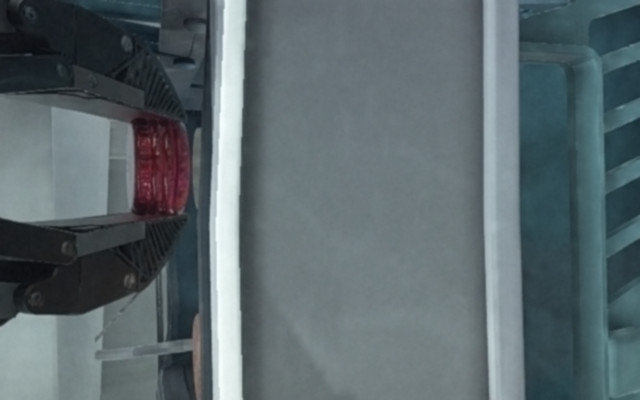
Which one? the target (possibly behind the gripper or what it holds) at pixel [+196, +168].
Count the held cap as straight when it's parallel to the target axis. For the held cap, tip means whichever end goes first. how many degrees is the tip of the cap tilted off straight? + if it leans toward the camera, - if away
-7.1°
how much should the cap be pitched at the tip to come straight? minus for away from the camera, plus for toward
+7.1°
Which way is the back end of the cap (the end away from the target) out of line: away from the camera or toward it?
Toward it
